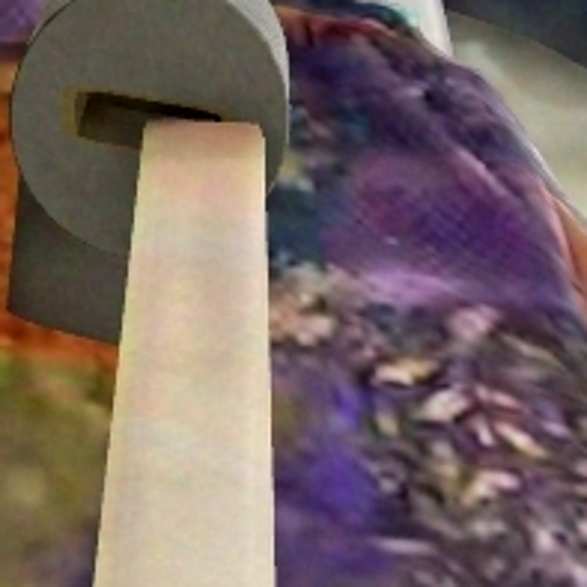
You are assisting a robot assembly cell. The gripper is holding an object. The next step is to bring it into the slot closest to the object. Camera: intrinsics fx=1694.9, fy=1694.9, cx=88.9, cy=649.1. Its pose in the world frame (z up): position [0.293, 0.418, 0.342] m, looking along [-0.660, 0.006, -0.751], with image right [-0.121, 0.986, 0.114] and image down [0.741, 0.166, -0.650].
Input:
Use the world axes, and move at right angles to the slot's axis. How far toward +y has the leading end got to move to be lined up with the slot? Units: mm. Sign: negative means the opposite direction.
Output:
-9.9
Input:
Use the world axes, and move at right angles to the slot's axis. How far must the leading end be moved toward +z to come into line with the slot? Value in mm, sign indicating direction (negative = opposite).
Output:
-1.7
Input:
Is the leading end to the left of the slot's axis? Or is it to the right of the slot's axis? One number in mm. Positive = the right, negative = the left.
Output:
10.0
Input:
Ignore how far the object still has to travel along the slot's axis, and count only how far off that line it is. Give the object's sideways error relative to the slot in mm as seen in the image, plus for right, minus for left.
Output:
+10.0 mm
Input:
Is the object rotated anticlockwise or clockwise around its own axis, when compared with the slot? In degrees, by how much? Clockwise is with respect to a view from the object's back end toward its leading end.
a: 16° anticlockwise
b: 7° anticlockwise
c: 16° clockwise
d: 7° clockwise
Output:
b
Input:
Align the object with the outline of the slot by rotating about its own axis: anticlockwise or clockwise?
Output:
Clockwise
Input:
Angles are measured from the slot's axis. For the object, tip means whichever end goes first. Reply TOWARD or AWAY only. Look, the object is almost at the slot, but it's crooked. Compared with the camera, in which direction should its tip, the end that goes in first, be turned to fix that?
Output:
AWAY
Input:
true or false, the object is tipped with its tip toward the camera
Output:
true
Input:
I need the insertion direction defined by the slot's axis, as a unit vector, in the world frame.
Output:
[-0.97, 0.00, -0.26]
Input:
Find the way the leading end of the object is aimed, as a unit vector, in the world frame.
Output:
[-0.99, -0.03, -0.16]
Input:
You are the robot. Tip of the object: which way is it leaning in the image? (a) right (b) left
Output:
b
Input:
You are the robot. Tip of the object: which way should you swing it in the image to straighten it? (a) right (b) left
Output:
a
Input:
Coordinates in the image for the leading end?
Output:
[204, 127]
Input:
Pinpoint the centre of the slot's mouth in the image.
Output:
[148, 125]
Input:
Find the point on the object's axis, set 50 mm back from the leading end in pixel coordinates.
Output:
[198, 255]
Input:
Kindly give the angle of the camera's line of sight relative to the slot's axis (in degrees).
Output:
17°
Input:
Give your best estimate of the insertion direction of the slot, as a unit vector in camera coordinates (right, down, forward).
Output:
[0.09, -0.55, 0.83]
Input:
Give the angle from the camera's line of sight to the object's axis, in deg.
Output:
22°
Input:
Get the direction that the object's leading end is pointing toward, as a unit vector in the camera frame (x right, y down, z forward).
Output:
[0.07, -0.64, 0.77]
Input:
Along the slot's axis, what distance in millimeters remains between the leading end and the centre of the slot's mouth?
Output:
1.1 mm
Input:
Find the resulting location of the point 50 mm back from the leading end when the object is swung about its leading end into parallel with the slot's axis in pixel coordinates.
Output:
[194, 222]
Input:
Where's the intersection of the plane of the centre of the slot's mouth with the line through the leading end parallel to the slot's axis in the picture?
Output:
[204, 125]
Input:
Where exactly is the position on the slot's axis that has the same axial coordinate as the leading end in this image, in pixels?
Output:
[147, 127]
